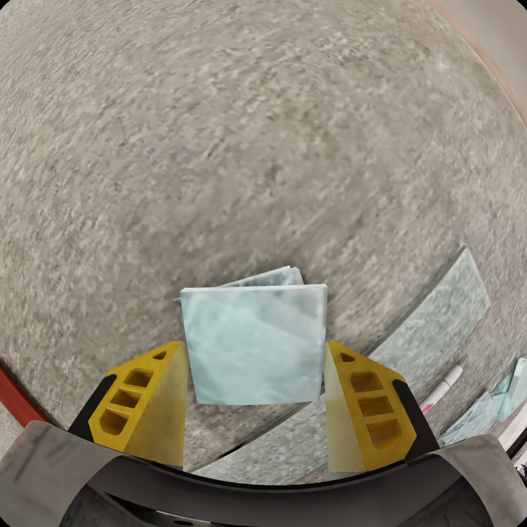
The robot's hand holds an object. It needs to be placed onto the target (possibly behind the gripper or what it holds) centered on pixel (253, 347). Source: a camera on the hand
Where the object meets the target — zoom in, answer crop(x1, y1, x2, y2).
crop(70, 180, 390, 500)
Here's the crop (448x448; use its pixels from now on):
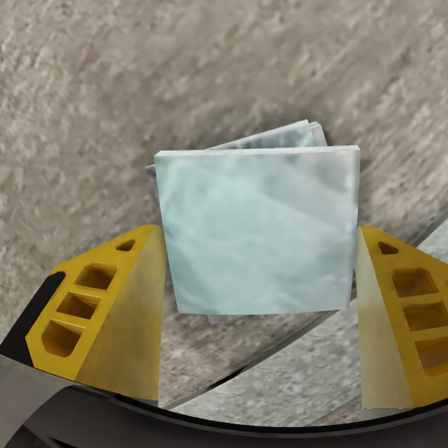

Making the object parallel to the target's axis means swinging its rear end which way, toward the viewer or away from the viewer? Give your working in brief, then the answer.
If it were straight, the object would be seen about 25° from end-on
It's seen about 31° from end-on
Its rear end leans 31 - 25 = 6° away from the viewer, so its leading end points toward the viewer
Final answer: toward

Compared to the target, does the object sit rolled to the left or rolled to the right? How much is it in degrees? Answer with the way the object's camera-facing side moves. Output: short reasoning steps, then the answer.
Across its leading end, its midline runs from (169, 235) to (353, 236)
Matched to the target, that would run from (175, 254) to (351, 215)
So it's rolled about 15° to the right
Final answer: 15° right

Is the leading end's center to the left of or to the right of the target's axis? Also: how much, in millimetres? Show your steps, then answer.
Leading end at (259, 238), target at (257, 234)
Gap along the axis ≈ 11.7 mm
Pushed straight on, it lands at (258, 225)
Its miss has a component of 1.4 px to the right
Scale that way ≈ 2.63 px/mm
Offset = 1.4 / 2.63 = 0.5 mm
Final answer: 0.5 mm right

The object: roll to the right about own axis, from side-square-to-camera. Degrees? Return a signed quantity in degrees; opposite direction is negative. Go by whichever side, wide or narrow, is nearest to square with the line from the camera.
-11

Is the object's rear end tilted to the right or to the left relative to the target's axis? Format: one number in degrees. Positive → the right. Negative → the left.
-6

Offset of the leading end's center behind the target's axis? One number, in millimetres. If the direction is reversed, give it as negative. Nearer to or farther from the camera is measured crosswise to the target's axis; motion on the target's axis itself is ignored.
-3.7

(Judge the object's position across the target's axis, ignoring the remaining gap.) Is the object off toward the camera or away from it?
toward

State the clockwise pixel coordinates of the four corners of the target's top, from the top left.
(143, 167), (314, 115), (358, 284), (211, 324)

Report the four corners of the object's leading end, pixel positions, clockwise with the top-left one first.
(157, 148), (357, 145), (347, 305), (182, 302)

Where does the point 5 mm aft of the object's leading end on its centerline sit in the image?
(257, 246)

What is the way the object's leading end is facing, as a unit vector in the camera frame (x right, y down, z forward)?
[0.05, -0.20, 0.98]

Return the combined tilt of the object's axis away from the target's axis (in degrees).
8
